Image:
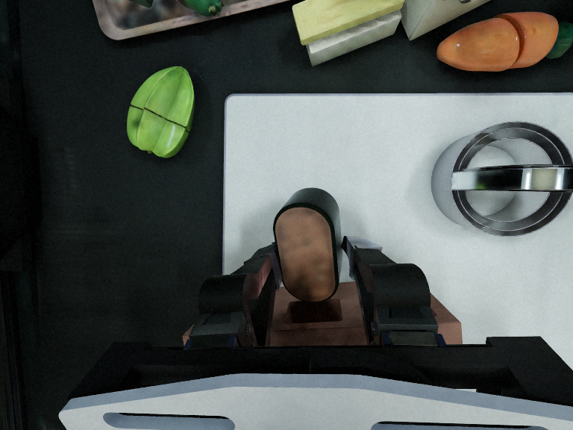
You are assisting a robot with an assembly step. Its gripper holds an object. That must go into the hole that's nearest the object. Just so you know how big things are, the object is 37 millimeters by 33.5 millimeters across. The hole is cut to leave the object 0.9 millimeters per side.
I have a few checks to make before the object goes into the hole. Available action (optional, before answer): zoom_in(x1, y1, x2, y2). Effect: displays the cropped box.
zoom_in(170, 180, 410, 420)
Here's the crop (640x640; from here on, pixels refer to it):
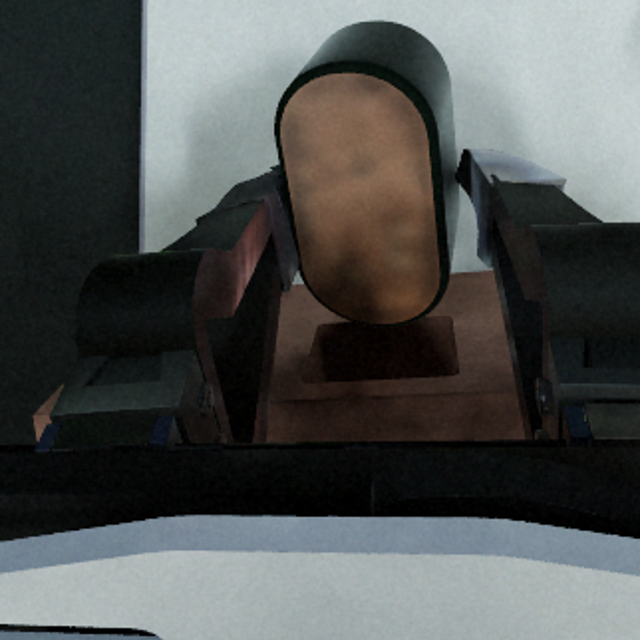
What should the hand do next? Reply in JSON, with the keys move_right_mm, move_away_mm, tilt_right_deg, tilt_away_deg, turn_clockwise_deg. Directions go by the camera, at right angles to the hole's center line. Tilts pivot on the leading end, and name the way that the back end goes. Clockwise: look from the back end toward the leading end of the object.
{"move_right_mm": -3.7, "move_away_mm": 0.1, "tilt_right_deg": 0, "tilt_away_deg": 16, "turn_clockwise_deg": -10}
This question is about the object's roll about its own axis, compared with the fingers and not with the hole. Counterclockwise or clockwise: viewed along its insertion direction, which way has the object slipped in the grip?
It has slipped clockwise in the grip.
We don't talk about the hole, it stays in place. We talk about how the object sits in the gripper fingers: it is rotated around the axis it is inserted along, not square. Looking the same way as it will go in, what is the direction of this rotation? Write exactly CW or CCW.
CW
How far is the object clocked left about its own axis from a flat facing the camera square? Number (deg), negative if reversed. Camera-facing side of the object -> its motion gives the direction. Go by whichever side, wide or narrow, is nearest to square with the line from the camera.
14.0
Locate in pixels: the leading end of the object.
(388, 287)
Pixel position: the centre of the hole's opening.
(381, 347)
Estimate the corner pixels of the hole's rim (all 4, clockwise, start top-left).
(318, 323), (451, 315), (460, 375), (300, 384)
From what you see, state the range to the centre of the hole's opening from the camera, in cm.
20.3 cm
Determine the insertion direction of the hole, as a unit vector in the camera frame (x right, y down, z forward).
[0.12, 0.99, 0.08]
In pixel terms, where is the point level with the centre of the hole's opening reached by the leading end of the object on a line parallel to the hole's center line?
(395, 345)
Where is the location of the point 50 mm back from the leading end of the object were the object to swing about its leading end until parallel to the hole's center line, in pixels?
(366, 100)
